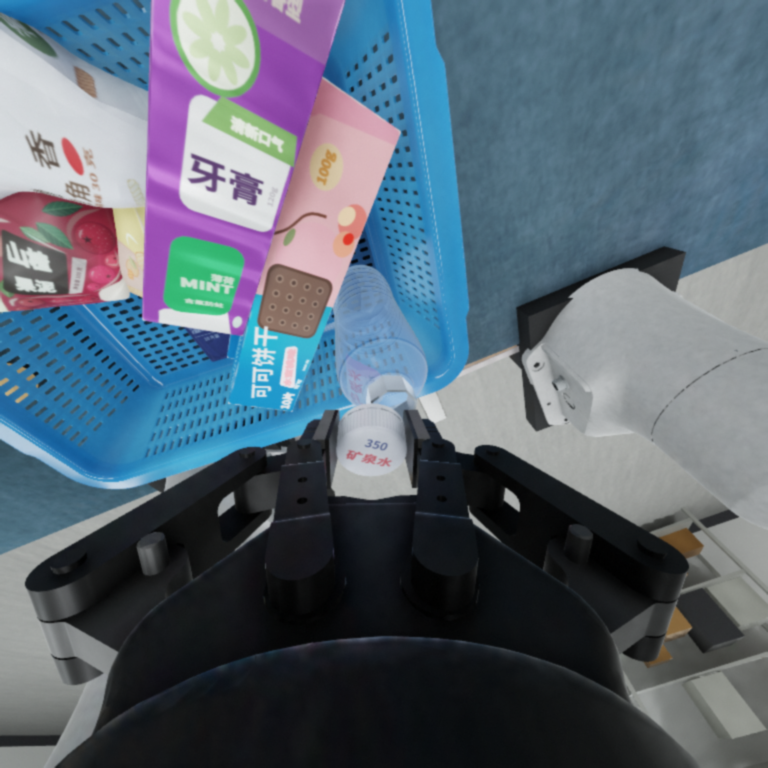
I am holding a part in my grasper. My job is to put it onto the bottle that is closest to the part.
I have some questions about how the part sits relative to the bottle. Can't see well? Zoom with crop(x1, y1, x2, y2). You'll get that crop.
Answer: crop(280, 320, 460, 500)
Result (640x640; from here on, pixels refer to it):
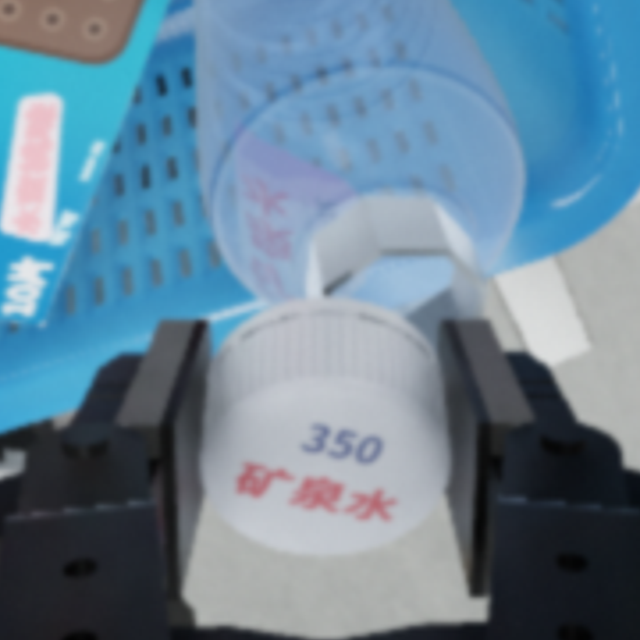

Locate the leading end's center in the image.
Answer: [325, 387]

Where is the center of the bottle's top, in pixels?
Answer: [402, 315]

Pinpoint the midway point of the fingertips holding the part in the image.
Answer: [325, 399]

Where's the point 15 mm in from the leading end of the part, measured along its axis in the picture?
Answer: [326, 467]

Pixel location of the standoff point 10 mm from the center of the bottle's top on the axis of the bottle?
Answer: [416, 361]

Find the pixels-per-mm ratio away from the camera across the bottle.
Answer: 4.8

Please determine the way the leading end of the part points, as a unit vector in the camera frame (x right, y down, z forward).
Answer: [-0.04, -0.57, 0.82]

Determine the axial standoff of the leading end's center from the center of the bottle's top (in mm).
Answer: 13 mm

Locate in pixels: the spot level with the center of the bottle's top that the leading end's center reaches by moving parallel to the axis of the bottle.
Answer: [313, 325]

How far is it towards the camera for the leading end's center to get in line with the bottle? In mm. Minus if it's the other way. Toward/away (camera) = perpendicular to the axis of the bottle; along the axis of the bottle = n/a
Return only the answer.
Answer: -2

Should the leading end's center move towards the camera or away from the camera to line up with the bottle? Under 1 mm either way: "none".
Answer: away

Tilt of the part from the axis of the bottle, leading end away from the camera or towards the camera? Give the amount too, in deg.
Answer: away, 3.3 degrees

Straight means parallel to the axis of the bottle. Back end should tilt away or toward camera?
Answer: away

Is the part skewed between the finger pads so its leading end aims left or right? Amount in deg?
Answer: left, 0.5 degrees

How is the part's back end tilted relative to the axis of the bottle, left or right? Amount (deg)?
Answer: left, 6.7 degrees
